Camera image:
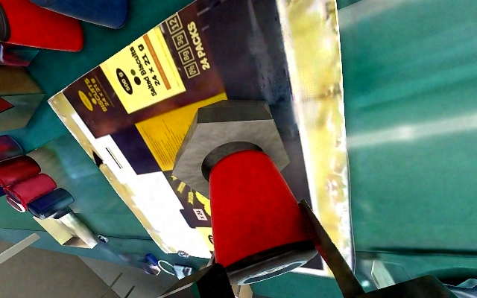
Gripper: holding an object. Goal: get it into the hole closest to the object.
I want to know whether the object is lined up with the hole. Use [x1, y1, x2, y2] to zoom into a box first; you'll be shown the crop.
[90, 80, 300, 290]
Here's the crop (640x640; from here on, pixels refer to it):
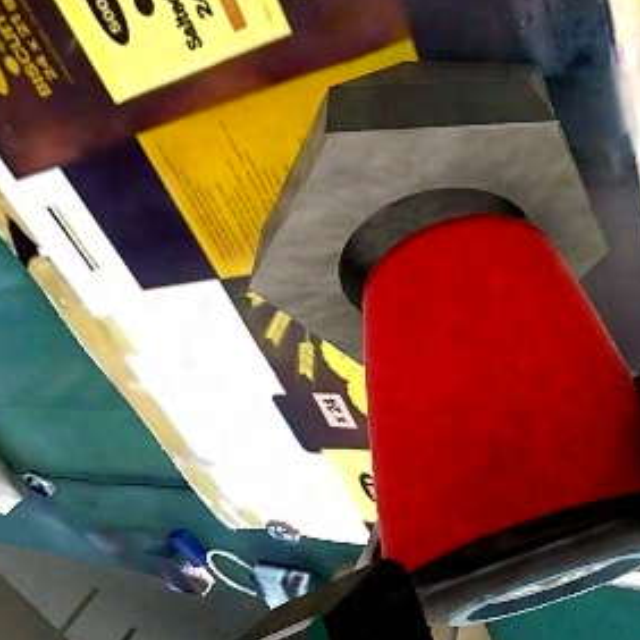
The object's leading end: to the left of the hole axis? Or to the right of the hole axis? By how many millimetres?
right, 6.2 mm
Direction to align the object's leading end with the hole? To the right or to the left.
left
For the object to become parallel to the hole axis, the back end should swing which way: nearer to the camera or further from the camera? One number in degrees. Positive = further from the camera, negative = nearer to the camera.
-2
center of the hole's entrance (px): [441, 269]
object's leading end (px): [462, 286]
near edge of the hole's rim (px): [421, 191]
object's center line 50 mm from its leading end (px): [503, 418]
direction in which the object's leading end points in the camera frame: [-0.22, -0.65, 0.73]
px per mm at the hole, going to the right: 2.6
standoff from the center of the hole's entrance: 10.0 mm
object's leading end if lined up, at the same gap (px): [446, 288]
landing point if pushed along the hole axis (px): [457, 267]
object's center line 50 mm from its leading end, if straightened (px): [497, 417]
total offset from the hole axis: 6.3 mm
